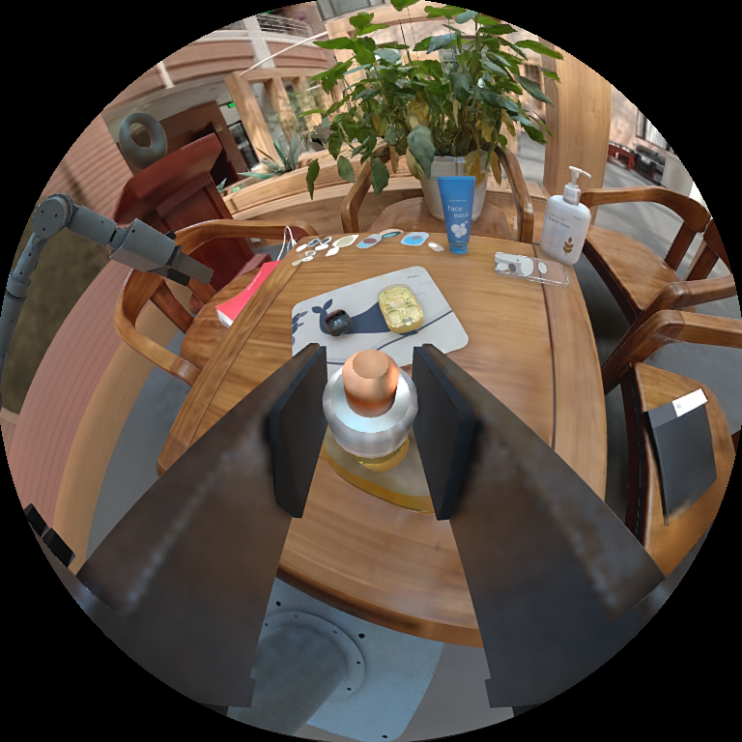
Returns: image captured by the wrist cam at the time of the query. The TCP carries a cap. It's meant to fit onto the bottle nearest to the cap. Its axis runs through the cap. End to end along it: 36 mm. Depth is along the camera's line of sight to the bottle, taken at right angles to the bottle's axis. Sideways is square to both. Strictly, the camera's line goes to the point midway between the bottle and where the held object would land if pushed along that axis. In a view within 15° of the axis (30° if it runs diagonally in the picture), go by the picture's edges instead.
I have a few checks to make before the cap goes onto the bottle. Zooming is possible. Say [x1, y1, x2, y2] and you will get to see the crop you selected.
[300, 320, 480, 500]
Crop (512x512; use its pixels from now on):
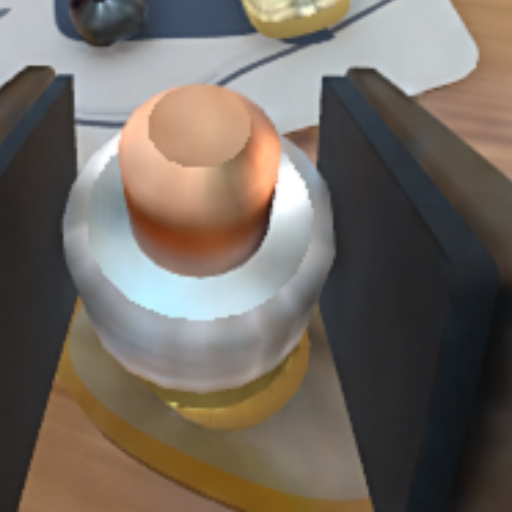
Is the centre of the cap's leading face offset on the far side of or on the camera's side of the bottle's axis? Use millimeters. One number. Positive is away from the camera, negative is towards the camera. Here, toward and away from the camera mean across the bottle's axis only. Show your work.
Lower end at (199, 280), bottle at (209, 321)
Gap along the axis ≈ 5.9 mm
Pushed straight on, it lands at (209, 295)
Its miss has a component of 22.4 px away from the camera
Scale that way ≈ 6.59 px/mm
Offset = 22.4 / 6.59 = 3.4 mm
=> 3.4
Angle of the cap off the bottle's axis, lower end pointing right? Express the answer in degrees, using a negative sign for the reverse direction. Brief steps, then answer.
Lower end at (199, 280)
30 mm back along its center line: (199, 160)
If it were straight, that would be at (132, 167)
The difference has a component of 59.9 px right
At about 10.26 px/mm, that's 59.9 / 10.26 = 5.8 mm
Its tail end leans asin(5.8 / 30) = 11° that way, so its lower end points left
=> -11
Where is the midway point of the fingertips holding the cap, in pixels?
(199, 179)
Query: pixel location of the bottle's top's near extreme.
(256, 395)
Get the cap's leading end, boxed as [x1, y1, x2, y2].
[84, 180, 315, 392]
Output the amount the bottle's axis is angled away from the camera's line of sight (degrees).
22°
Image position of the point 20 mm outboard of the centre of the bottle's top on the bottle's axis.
(173, 266)
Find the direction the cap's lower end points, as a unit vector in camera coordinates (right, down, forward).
[0.00, 0.55, 0.84]
